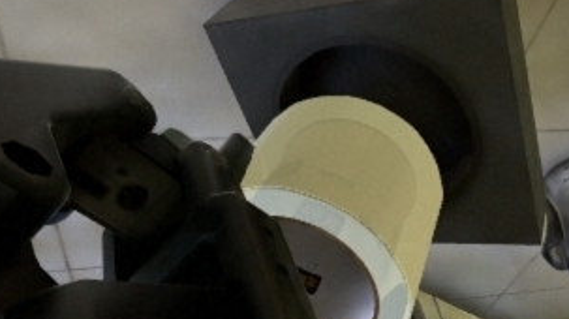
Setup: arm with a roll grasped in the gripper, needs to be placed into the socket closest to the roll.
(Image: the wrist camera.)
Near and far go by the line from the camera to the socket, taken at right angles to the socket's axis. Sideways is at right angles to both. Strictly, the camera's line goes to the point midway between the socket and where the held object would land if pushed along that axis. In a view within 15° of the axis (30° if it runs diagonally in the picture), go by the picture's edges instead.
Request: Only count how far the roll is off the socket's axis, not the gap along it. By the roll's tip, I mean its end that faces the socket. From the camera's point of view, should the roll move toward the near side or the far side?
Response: Toward the near side.

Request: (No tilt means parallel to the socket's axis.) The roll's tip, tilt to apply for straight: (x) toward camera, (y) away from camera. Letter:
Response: x

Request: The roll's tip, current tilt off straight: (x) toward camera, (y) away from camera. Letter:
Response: y
